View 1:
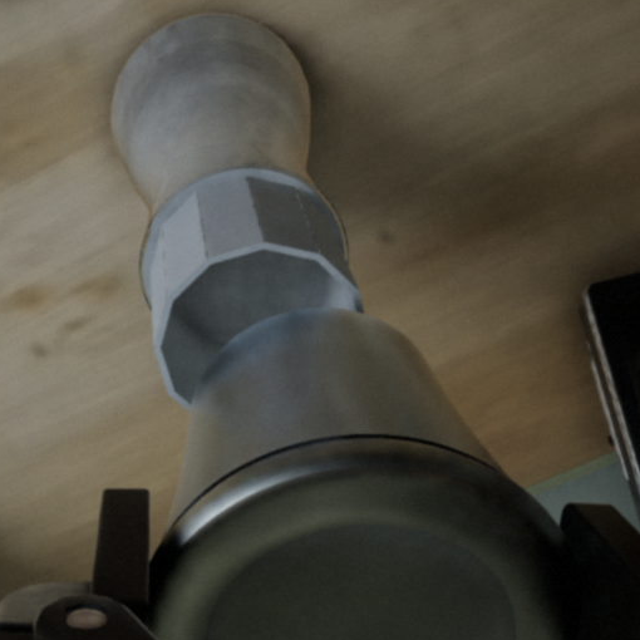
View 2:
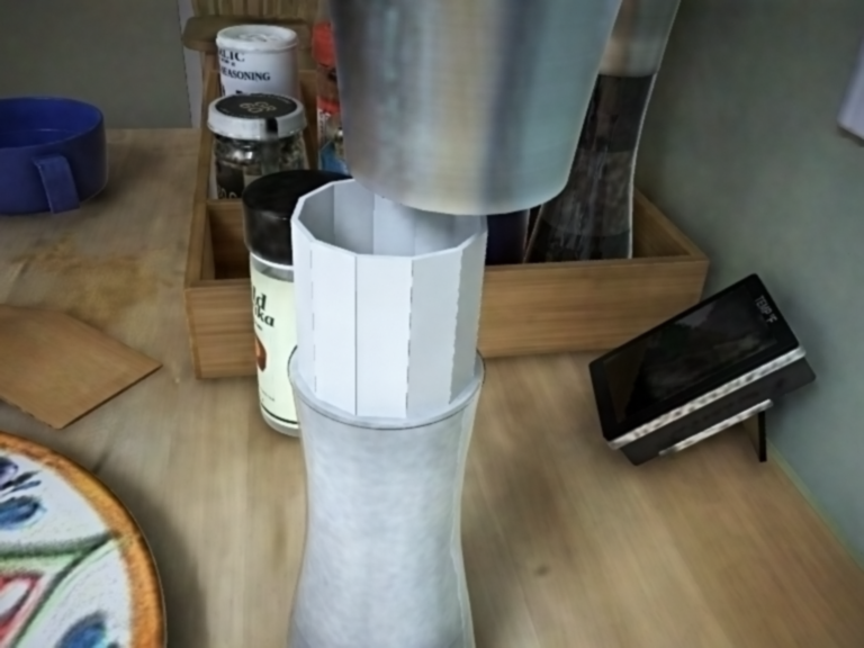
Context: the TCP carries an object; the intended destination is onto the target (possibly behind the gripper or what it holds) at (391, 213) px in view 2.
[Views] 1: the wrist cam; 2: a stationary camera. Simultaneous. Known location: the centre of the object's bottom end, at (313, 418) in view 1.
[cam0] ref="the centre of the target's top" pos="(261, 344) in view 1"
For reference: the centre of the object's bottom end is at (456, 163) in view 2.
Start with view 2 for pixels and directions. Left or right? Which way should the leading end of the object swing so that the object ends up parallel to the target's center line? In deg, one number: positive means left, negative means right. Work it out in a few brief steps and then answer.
Leading end at (456, 163)
30 mm back along its center line: (469, 18)
If it were straight, that would be at (467, 16)
The difference has a component of 2.4 px right
At about 5.17 px/mm, that's 2.4 / 5.17 = 0.5 mm
Its rear end leans asin(0.5 / 30) = 1° that way, so its leading end points left
So: -1

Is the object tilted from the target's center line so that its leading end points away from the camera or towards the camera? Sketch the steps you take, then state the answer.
Leading end at (456, 163)
30 mm back along its center line: (469, 18)
If it were straight, that would be at (467, 16)
The difference has a component of 1.5 px towards the camera
At about 1.12 px/mm, that's 1.5 / 1.12 = 1.3 mm
Its rear end leans asin(1.3 / 30) = 2° that way, so its leading end points away from the camera
So: away

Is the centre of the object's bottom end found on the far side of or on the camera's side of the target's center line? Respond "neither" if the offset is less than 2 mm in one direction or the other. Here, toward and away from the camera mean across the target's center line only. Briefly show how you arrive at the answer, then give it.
View 2: leading end at (456, 163), target at (391, 213)
View 1: leading end at (313, 418), target at (261, 344)
Let g be the gap along the axis, d the offset away from view 2's camera, and s the offset to the right in view 2
s ≈ 13.5 mm
In view 2 it looks 11.0 mm out along the axis: 0.91 g + 0.42 d - 0.02 s = 11.0
In view 1 it looks 6.5 mm across the axis (right is positive): 1.0 d + 0.05 s = 6.5
Solving: g = 9.7 mm, d = 5.8 mm
So: far side
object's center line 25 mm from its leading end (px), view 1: (327, 493)
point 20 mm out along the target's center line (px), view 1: (273, 393)
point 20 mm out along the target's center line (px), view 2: (393, 122)
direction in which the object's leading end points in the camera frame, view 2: [-0.07, 0.81, 0.58]
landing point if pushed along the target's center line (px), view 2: (453, 205)
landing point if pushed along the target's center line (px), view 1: (306, 393)
